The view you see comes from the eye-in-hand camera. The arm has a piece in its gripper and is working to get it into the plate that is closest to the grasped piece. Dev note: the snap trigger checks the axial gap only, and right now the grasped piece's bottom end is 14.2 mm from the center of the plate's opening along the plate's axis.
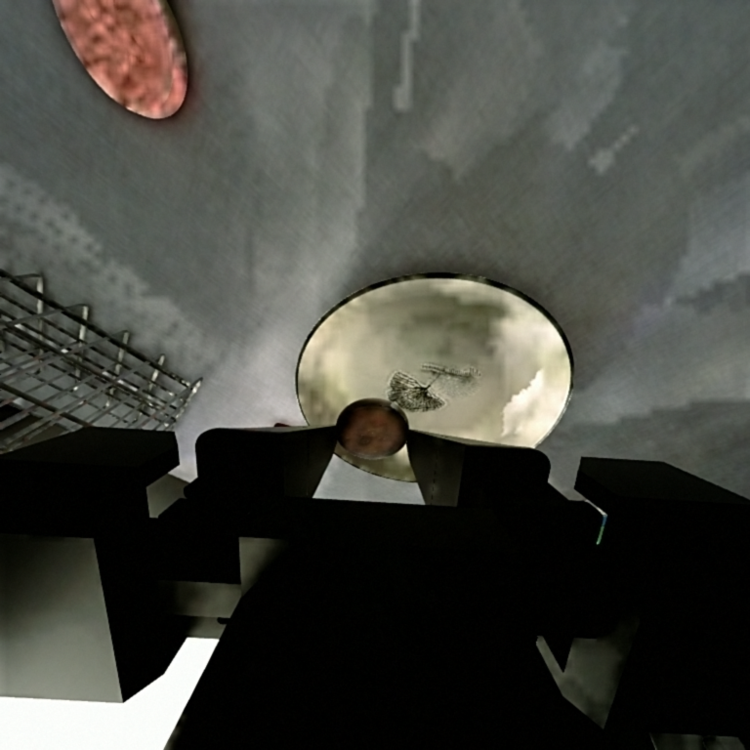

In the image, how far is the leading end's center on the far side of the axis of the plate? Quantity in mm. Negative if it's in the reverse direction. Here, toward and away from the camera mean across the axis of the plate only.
+0.4
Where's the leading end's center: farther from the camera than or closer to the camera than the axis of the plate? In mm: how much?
Farther, 0.4 mm
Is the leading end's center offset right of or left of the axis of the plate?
Left
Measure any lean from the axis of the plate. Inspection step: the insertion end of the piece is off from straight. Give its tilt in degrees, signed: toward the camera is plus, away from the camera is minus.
-7°
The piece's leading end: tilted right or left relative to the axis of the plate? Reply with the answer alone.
Left
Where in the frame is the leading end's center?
(372, 425)
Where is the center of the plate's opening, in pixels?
(421, 411)
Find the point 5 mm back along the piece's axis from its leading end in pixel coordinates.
(372, 431)
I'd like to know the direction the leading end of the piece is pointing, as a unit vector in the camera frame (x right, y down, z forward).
[0.02, -0.46, 0.89]
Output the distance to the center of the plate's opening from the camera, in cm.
16.0 cm
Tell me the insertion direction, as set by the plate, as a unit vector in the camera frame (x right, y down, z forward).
[0.10, -0.57, 0.82]
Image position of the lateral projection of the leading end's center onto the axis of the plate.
(423, 427)
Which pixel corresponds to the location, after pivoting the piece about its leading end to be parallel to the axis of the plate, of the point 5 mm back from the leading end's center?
(371, 431)
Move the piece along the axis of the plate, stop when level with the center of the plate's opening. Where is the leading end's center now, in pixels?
(374, 410)
